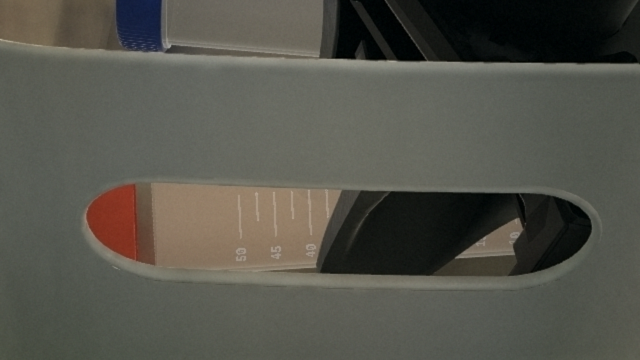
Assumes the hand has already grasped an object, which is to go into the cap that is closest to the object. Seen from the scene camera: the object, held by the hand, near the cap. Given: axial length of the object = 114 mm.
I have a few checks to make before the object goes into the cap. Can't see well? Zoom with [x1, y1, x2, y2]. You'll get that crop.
[100, 60, 370, 330]
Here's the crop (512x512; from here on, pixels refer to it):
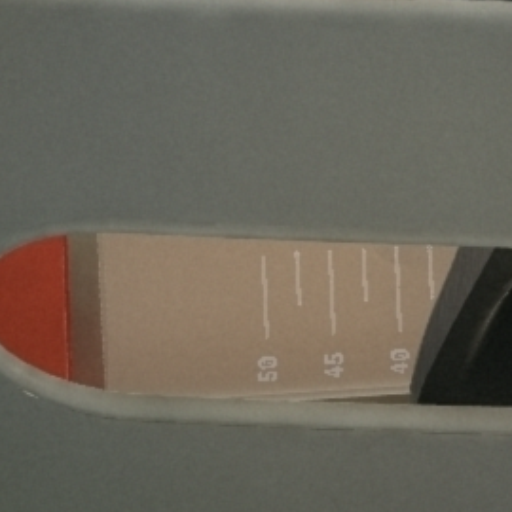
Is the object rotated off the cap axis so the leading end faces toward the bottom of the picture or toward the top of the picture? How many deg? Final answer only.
1° down
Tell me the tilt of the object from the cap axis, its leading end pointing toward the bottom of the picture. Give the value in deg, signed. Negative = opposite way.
1
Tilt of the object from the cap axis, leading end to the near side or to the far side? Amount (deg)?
1° to the far side
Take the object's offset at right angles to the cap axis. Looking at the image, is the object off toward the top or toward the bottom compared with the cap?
It's off toward the bottom of the image.
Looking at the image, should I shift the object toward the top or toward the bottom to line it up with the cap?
Shift it toward the top of the image.
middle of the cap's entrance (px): (66, 287)
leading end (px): (103, 294)
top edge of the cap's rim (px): (62, 162)
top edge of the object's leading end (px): (97, 177)
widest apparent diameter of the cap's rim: 248 px
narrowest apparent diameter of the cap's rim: 5 px
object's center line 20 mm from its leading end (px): (260, 286)
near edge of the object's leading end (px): (100, 294)
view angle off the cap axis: 89°
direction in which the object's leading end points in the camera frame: [-0.99, 0.05, -0.10]
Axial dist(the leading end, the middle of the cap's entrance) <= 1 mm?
no
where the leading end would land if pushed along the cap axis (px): (66, 295)
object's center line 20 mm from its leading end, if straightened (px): (260, 288)
